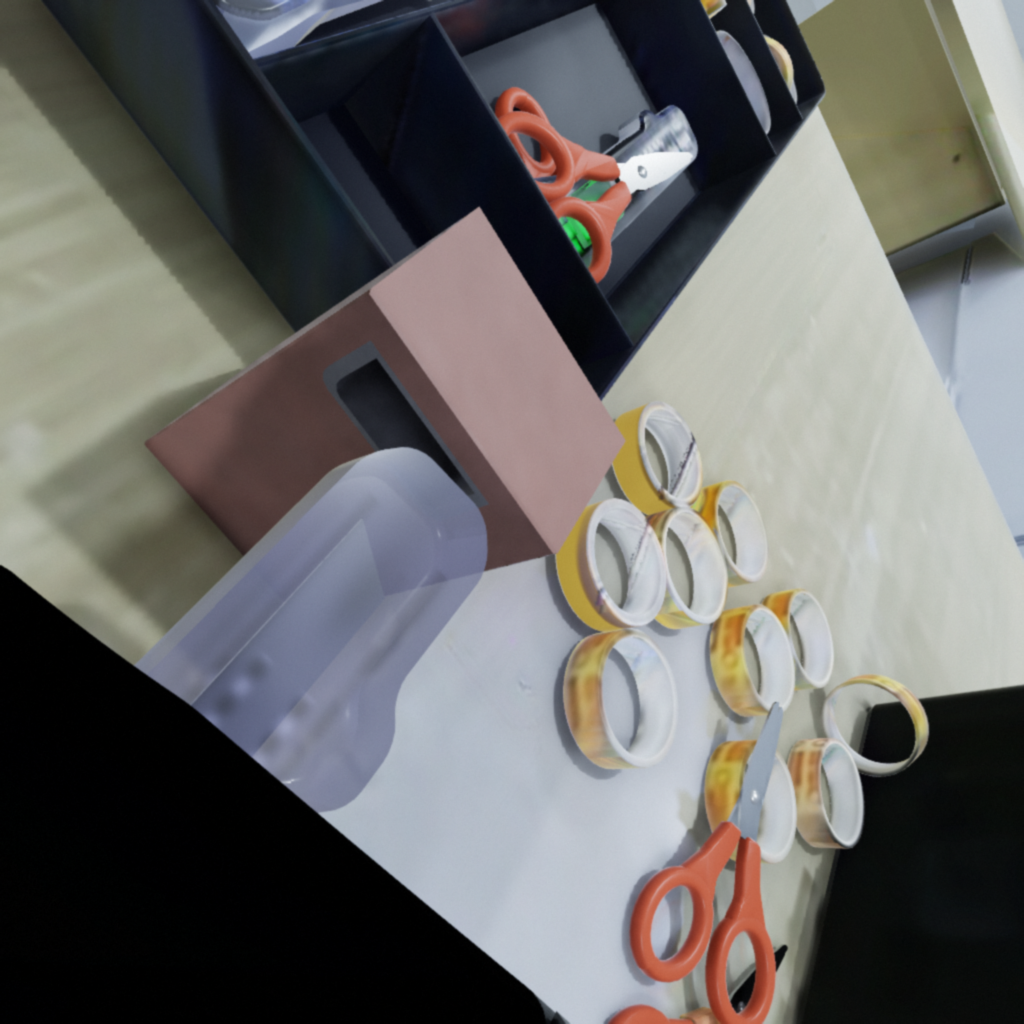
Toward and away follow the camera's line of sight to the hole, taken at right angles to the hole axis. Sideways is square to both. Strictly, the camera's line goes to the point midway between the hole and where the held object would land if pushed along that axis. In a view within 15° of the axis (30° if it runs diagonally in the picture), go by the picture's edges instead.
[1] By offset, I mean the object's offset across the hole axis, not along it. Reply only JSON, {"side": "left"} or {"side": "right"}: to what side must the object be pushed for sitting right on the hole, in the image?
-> {"side": "left"}

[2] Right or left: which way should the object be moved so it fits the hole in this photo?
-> left

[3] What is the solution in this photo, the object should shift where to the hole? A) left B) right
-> A

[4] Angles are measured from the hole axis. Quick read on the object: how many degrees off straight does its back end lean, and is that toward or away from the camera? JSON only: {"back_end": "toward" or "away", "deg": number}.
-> {"back_end": "away", "deg": 13}
